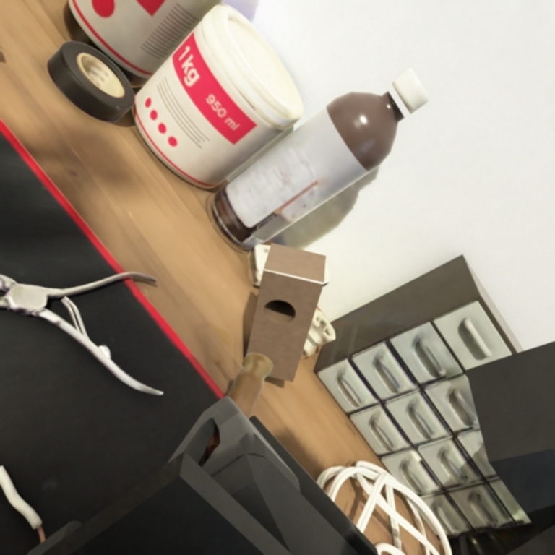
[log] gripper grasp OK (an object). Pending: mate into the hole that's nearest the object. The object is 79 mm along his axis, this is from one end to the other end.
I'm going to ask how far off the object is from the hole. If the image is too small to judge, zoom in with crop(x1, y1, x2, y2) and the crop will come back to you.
crop(170, 240, 350, 420)
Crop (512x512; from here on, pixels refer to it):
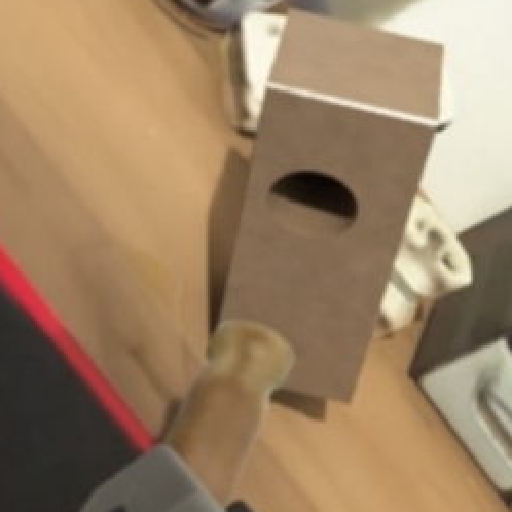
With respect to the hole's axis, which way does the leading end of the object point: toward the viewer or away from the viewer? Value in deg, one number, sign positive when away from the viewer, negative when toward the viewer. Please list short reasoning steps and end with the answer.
Leading end at (255, 343)
20 mm back along its center line: (218, 431)
If it were straight, that would be at (234, 430)
The difference has a component of 5.8 px away from the viewer
At about 3.93 px/mm, that's 5.8 / 3.93 = 1.5 mm
Its tail end leans asin(1.5 / 20) = 4° that way, so its leading end points toward the viewer
=> -4
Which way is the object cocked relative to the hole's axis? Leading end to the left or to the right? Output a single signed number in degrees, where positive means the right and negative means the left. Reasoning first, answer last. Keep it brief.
Leading end at (255, 343)
20 mm back along its center line: (218, 431)
If it were straight, that would be at (234, 430)
The difference has a component of 15.9 px to the left
At about 5.99 px/mm, that's 15.9 / 5.99 = 2.7 mm
Its tail end leans asin(2.7 / 20) = 8° that way, so its leading end points to the right
=> 8
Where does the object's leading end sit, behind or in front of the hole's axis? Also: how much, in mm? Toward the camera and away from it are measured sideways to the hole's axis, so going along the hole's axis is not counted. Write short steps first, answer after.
Leading end at (255, 343), hole at (312, 205)
Gap along the axis ≈ 50.9 mm
Pushed straight in, it lands at (295, 175)
Its miss has a component of 25.5 px toward the viewer
Scale that way ≈ 3.55 px/mm
Offset = 25.5 / 3.55 = 7.2 mm
=> in front, 7.2 mm
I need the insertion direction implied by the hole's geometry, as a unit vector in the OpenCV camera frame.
[0.14, -0.55, 0.83]
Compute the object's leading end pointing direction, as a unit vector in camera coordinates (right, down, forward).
[0.28, -0.57, 0.77]
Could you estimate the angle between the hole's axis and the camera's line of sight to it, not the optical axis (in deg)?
39°
